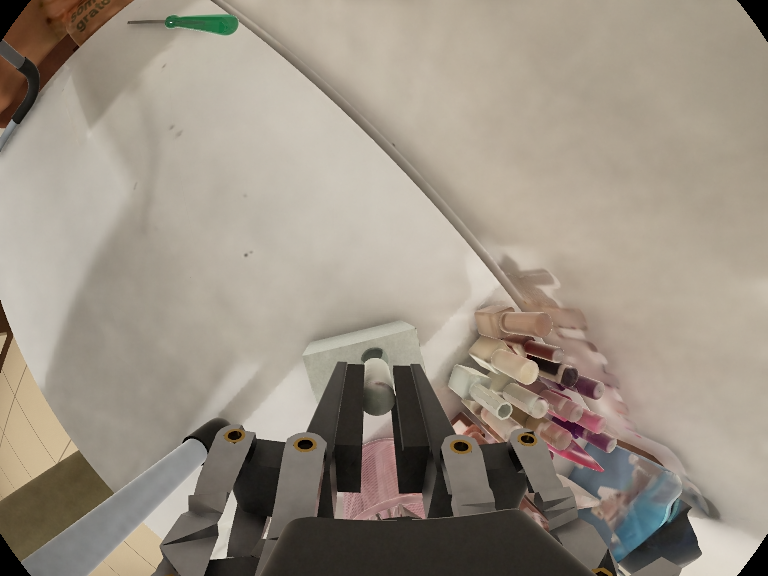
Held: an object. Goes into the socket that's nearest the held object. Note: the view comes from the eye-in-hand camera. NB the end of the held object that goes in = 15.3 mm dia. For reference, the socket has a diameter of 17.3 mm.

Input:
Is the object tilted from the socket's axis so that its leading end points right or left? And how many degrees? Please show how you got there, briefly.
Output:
Leading end at (375, 370)
30 mm back along its center line: (377, 386)
If it were straight, that would be at (382, 386)
The difference has a component of 4.9 px left
At about 2.2 px/mm, that's 4.9 / 2.2 = 2.2 mm
Its back end leans asin(2.2 / 30) = 4° that way, so its leading end points right
So: right, 4 deg

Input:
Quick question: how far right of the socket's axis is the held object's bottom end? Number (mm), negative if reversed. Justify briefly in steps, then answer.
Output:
Leading end at (375, 370), socket at (374, 360)
Gap along the axis ≈ 23.8 mm
Pushed straight in, it lands at (371, 361)
Its miss has a component of 3.5 px left
Scale that way ≈ 1.61 px/mm
Offset = 3.5 / 1.61 = 2.2 mm
So: -2.2

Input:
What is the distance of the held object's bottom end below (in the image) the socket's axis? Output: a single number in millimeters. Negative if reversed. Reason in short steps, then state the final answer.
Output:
Leading end at (375, 370), socket at (374, 360)
Gap along the axis ≈ 23.8 mm
Pushed straight in, it lands at (371, 361)
Its miss has a component of 0.3 px down in the image
Scale that way ≈ 1.57 px/mm
Offset = 0.3 / 1.57 = 0.2 mm
So: 0.2

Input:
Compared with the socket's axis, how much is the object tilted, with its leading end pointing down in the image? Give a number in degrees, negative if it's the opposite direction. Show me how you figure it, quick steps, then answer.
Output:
Leading end at (375, 370)
30 mm back along its center line: (377, 386)
If it were straight, that would be at (382, 386)
The difference has a component of 0.3 px up in the image
At about 2.08 px/mm, that's 0.3 / 2.08 = 0.1 mm
Its back end leans asin(0.1 / 30) = 0° that way
So: 0
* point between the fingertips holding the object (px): (378, 388)
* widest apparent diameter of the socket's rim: 28 px
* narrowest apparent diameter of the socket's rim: 27 px
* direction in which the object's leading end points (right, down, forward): [-0.06, 0.02, 1.00]
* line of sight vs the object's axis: 14 deg
